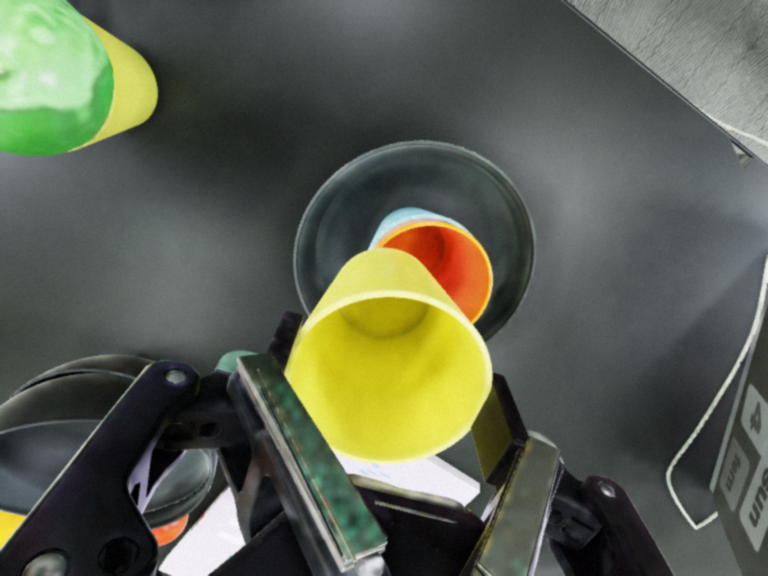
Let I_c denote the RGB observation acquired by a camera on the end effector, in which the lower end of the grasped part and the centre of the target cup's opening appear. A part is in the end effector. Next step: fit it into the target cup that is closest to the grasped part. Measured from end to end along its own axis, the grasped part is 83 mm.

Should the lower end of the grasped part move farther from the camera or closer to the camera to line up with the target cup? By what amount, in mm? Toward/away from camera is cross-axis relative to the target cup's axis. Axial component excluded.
10.0 mm farther
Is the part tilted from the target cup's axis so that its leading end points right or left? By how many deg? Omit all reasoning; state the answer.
2.4° right
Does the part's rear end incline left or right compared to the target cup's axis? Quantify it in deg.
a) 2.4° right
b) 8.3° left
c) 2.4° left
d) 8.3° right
c
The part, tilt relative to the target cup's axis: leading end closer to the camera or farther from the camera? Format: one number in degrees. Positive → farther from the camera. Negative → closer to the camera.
-1.4
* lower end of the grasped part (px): (383, 294)
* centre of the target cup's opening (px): (427, 286)
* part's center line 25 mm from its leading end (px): (384, 315)
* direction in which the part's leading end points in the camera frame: [-0.02, -0.40, 0.92]
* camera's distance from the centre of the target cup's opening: 25.8 cm
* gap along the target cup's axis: 17.9 mm
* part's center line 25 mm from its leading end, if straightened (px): (386, 313)
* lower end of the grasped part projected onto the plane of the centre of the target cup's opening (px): (382, 282)
